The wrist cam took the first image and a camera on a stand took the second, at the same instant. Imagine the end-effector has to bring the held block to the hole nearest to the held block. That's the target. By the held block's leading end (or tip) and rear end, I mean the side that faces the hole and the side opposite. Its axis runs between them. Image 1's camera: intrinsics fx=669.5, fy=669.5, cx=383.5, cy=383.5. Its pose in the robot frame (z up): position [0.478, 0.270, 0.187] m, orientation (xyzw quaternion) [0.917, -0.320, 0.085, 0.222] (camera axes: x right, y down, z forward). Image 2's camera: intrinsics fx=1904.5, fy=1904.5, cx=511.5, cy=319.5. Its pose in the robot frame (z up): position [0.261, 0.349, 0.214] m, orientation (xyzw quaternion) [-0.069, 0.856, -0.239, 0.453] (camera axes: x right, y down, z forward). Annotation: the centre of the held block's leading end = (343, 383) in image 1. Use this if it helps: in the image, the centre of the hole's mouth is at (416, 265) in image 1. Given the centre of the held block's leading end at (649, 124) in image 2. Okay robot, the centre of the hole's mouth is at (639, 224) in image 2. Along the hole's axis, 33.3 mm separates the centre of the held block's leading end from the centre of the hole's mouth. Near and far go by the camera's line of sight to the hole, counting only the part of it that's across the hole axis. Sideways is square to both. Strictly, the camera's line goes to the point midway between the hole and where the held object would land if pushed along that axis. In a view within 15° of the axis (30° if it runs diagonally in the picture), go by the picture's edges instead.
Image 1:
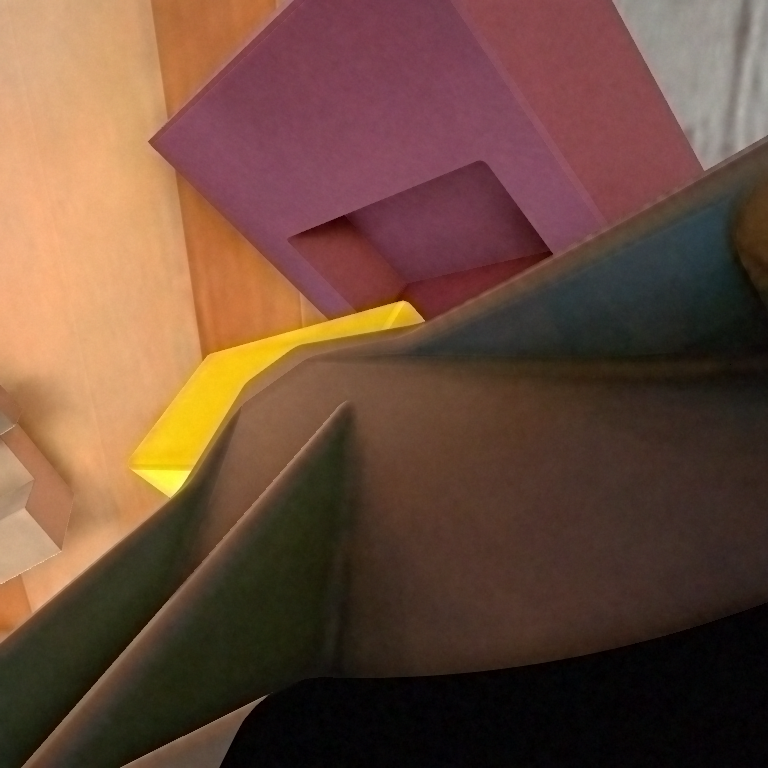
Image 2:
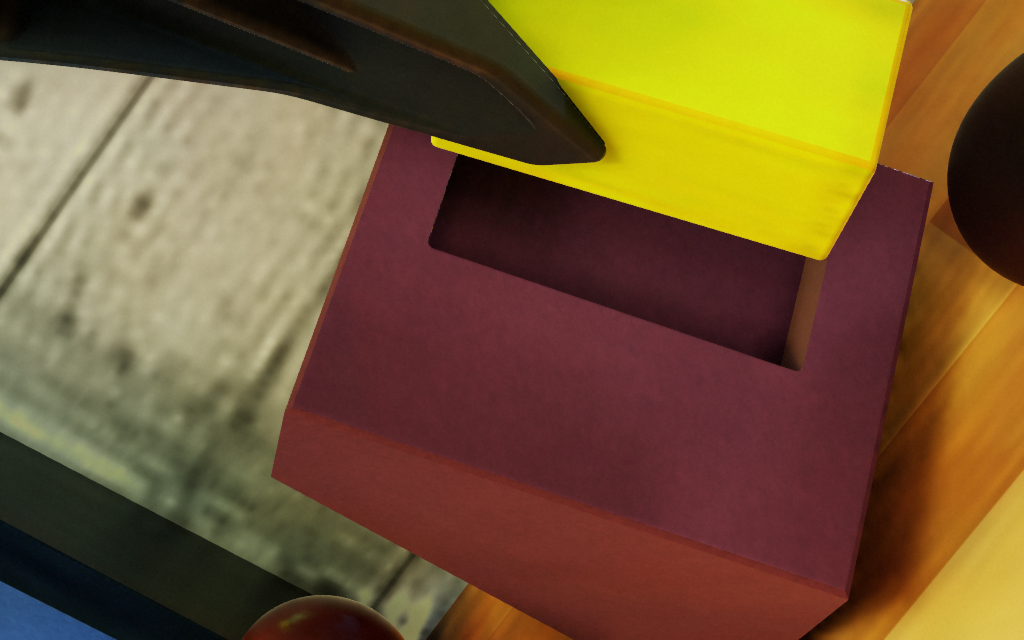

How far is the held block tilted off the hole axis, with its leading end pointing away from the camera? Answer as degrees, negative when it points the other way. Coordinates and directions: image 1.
5

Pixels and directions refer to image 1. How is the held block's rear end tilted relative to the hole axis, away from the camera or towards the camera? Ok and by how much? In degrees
Towards, 5°

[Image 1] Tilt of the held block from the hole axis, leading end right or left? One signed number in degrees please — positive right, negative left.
-1

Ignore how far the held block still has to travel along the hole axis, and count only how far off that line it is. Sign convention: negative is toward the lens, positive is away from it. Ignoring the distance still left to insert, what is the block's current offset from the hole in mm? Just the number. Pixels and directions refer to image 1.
-7

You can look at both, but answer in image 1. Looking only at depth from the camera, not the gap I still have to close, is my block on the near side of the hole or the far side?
It's on the near side.
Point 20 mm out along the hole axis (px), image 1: (369, 339)
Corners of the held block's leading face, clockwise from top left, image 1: (208, 351), (406, 294), (520, 425), (305, 436)
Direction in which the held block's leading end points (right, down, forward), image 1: [0.44, -0.77, 0.47]
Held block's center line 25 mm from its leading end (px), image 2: (679, 32)
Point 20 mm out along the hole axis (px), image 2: (670, 166)
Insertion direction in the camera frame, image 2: [-0.18, 0.40, 0.90]
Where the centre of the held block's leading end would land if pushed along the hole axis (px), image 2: (599, 225)
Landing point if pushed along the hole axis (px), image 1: (428, 250)
